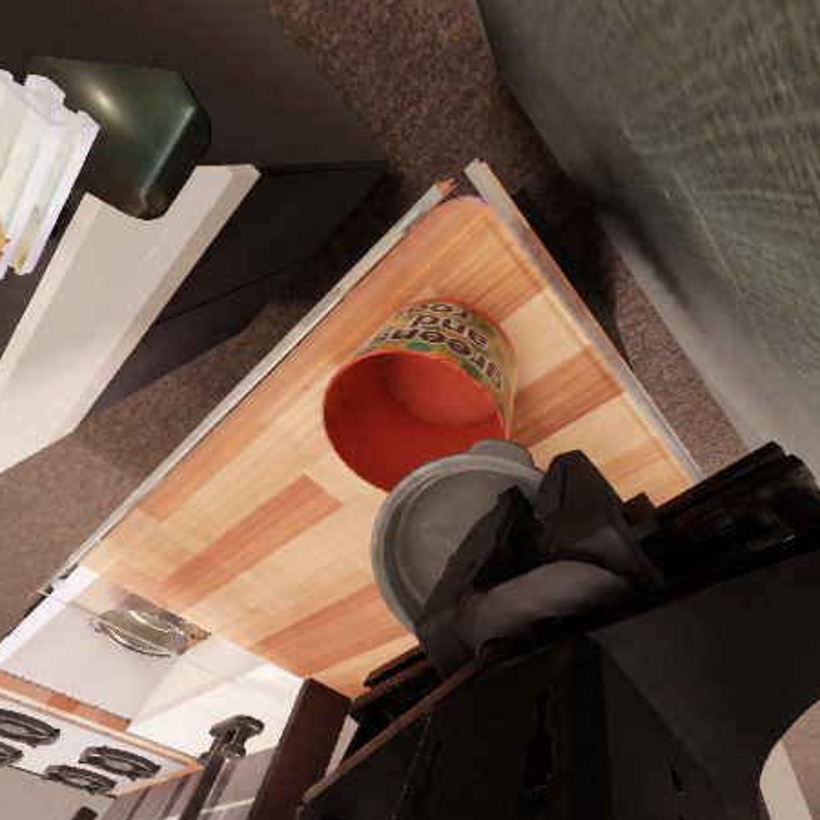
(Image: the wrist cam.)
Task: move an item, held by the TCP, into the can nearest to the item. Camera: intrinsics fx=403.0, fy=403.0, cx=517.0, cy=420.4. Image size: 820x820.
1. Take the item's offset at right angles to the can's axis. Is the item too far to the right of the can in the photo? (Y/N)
Y
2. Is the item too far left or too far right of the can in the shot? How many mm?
Right, 32.7 mm
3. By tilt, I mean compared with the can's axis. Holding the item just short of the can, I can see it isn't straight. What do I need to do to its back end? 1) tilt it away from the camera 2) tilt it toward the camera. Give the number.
1
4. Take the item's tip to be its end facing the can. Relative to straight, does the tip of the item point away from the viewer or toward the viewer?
away
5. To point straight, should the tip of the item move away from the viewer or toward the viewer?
toward
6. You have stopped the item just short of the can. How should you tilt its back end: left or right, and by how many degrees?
Right, 8°
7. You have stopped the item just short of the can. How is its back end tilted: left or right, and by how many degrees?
Left, 8°
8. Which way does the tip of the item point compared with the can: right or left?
Right
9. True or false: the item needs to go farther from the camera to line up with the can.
False
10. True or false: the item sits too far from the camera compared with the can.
True
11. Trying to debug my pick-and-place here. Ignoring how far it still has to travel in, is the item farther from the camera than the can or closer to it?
Farther
